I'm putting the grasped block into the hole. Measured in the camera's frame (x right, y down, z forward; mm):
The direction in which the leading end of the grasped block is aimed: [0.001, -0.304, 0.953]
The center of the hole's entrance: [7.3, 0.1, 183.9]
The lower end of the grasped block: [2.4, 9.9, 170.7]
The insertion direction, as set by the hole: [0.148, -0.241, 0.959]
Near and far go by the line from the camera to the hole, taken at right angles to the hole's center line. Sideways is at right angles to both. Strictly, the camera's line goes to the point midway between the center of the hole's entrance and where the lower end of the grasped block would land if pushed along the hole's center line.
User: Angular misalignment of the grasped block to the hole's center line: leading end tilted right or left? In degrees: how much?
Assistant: Left, 9°
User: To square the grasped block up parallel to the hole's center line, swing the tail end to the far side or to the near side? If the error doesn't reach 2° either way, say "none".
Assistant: none
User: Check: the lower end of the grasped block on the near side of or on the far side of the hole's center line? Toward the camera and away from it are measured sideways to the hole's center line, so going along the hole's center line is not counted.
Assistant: Far side
